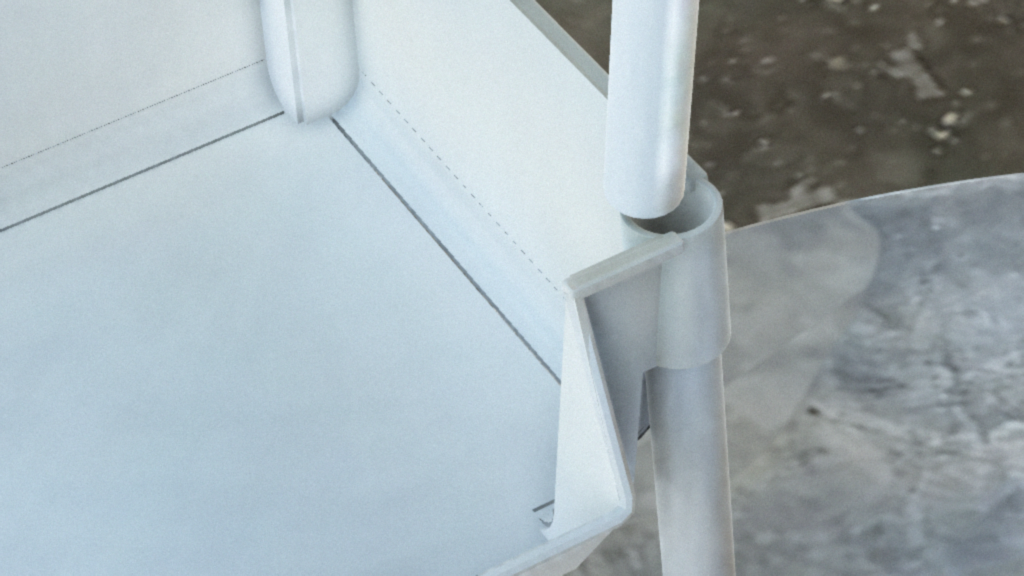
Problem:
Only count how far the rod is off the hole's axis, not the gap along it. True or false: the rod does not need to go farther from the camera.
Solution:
True
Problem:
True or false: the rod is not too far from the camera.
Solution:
False
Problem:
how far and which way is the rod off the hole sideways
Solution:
4.6 mm left
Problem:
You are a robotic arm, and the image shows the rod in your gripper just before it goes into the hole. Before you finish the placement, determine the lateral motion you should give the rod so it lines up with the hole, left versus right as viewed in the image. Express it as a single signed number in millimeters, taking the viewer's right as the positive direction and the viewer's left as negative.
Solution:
+4.6 mm
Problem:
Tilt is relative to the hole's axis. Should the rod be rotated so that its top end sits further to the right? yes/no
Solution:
no
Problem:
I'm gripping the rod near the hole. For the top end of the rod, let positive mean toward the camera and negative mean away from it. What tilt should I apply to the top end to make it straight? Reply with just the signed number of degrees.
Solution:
-6
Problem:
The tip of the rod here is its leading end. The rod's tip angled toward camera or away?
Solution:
away
